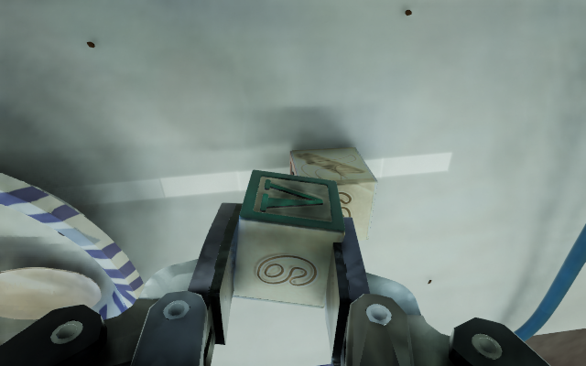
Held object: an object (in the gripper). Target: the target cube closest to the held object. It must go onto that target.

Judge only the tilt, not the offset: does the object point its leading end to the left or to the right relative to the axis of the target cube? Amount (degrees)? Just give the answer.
7° right
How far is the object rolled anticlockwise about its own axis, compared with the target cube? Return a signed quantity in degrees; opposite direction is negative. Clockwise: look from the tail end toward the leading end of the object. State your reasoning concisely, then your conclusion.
Across its leading end, its midline runs from (248, 205) to (327, 217)
Matched to the target cube, that would run from (248, 210) to (328, 212)
So it's rolled about 9° clockwise
So: -9
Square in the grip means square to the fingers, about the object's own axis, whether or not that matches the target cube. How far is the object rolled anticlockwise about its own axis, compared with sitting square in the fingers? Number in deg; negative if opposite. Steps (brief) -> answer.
Across its leading end, its midline runs from (248, 205) to (327, 217)
Square in the fingers, that would run from (248, 209) to (328, 212)
So it's rolled about 8° clockwise
So: -8
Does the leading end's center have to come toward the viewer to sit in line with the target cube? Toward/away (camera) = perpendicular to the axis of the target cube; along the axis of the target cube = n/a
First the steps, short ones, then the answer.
Leading end at (288, 211), target cube at (336, 215)
Gap along the axis ≈ 4.9 mm
Pushed straight on, it lands at (286, 203)
Its miss has a component of 24.9 px toward the viewer
Scale that way ≈ 2.01 px/mm
Offset = 24.9 / 2.01 = 12.4 mm
So: No
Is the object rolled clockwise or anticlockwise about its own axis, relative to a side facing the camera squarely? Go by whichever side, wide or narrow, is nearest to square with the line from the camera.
Clockwise
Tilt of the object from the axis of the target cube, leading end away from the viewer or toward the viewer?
Away
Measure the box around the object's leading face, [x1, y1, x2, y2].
[244, 167, 336, 249]
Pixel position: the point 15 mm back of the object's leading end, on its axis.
(286, 235)
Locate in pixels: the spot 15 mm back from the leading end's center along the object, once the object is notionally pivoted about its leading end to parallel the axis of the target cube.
(293, 238)
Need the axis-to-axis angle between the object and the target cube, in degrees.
11
